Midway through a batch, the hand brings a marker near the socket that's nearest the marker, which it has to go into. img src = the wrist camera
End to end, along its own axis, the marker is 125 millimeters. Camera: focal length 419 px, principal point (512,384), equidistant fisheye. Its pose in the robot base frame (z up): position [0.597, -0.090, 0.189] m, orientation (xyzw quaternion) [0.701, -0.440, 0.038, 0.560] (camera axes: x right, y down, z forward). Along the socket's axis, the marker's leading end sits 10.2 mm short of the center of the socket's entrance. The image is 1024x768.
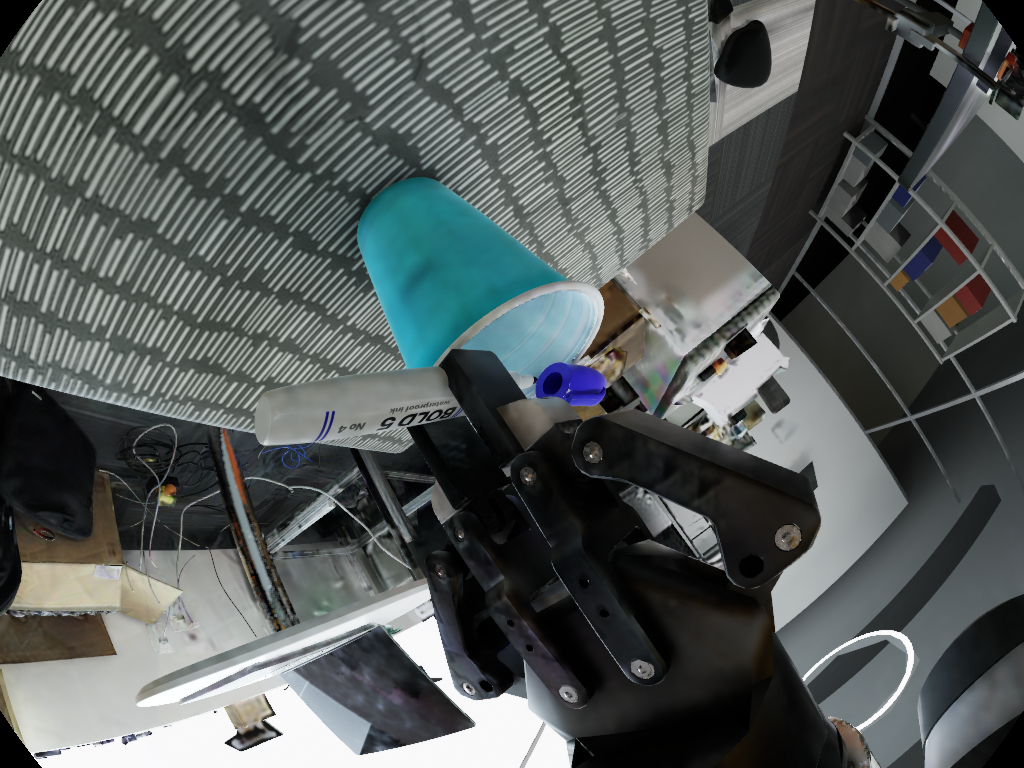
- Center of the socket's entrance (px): (552,383)
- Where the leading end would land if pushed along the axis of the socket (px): (549,380)
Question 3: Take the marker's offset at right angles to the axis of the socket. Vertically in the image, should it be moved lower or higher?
Lower
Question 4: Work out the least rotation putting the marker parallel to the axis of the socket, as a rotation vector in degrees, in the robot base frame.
[-7, 0, 0]
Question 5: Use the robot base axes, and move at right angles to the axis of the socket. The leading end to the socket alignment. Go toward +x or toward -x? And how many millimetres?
+x, 0.3 mm
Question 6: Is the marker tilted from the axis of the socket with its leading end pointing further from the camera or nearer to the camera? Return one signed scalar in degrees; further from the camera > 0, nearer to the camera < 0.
4.3
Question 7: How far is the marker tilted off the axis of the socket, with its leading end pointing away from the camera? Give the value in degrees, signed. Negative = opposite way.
4.3
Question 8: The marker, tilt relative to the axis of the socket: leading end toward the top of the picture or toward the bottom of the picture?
Up
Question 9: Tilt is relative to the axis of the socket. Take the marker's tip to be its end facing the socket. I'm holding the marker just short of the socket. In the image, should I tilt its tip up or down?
Down
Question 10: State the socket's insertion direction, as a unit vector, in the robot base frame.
[0.00, -1.00, 0.03]
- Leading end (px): (537,379)
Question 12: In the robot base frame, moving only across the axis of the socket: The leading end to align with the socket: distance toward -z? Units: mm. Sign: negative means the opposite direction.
-2.5
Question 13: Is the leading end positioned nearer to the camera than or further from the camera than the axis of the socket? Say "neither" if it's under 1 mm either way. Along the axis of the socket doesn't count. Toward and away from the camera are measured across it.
Further
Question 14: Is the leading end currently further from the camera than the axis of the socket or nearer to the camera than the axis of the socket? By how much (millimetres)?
Further, 1.9 mm
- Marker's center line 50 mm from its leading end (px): (467,390)
